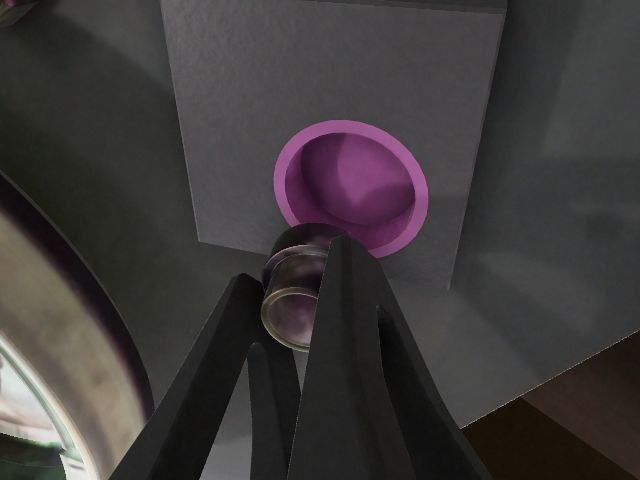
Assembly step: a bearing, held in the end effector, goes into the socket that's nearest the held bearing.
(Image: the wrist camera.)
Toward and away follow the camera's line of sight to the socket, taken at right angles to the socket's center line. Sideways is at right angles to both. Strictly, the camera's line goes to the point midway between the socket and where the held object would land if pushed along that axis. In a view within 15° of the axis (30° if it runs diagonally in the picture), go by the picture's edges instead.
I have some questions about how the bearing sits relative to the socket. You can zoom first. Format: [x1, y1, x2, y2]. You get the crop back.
[110, 90, 500, 480]
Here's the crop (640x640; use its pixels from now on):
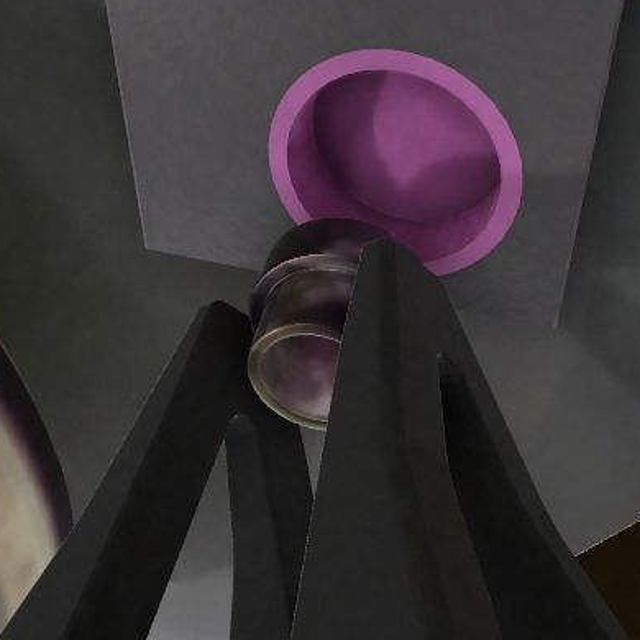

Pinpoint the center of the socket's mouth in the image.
(390, 173)

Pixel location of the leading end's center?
(348, 287)

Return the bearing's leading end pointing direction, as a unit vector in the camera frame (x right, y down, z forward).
[0.21, -0.57, 0.80]

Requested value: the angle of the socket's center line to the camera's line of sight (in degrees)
33 degrees

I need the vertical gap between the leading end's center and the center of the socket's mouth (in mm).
5.4 mm

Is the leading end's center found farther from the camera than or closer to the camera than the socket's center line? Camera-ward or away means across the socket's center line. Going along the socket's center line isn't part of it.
farther

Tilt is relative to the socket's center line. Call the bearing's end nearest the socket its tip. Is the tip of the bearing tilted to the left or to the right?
The tip is tilted to the left.
